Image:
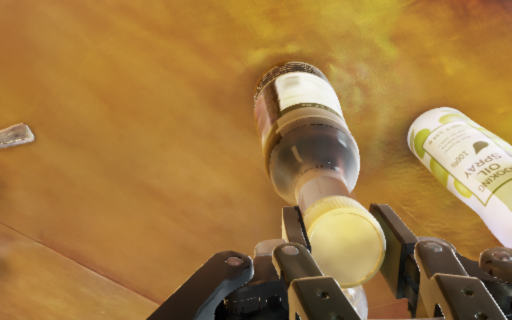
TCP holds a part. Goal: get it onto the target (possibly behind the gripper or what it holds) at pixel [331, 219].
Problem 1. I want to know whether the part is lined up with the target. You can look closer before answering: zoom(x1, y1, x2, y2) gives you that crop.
zoom(270, 150, 400, 280)
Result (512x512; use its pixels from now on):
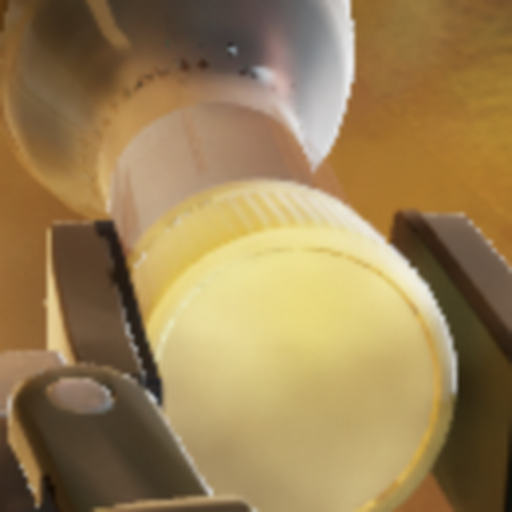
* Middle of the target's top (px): [241, 272]
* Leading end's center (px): [256, 330]
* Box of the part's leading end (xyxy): [107, 179, 405, 477]
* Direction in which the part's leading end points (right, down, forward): [0.02, -0.11, 0.99]
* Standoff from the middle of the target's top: 7.0 mm
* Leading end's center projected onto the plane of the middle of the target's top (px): [244, 293]
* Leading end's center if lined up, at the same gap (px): [253, 308]
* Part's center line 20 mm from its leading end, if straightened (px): [296, 451]
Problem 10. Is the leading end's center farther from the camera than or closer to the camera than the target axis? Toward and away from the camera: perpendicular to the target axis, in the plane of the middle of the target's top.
Farther
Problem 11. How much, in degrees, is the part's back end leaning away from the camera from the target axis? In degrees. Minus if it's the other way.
-18
